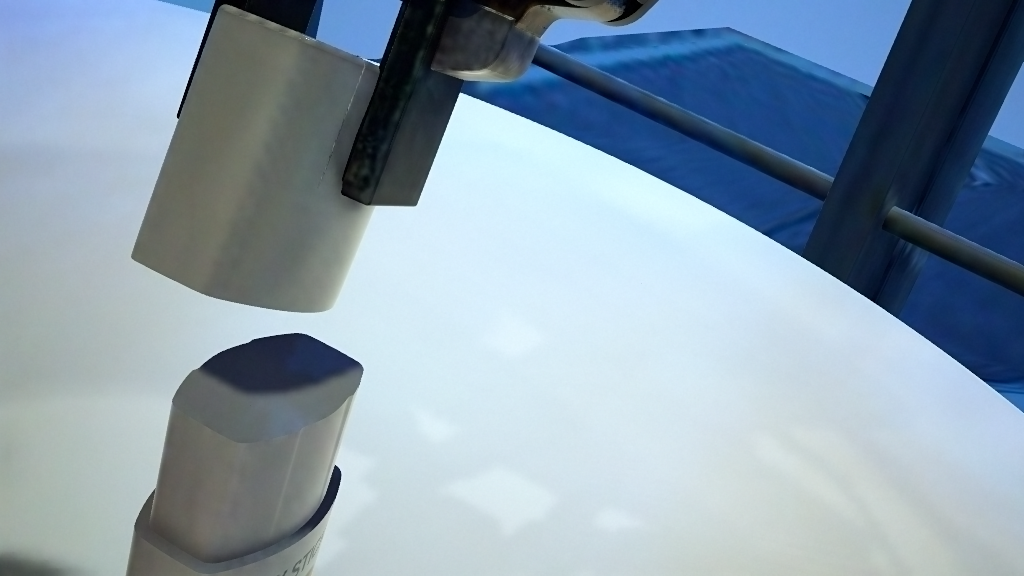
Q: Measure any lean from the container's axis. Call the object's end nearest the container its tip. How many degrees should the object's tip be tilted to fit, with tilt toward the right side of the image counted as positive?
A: 7°
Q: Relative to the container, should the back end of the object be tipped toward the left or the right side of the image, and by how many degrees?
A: Toward the left side, 7 degrees
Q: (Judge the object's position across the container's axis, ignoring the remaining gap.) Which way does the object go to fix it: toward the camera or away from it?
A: Toward the camera, 6.0 mm.
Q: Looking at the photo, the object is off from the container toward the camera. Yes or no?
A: No
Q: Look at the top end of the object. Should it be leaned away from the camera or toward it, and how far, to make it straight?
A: Toward the camera, 18 degrees
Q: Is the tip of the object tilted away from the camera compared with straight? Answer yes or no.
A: no
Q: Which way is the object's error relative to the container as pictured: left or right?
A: Left
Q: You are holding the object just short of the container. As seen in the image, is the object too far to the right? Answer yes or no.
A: No
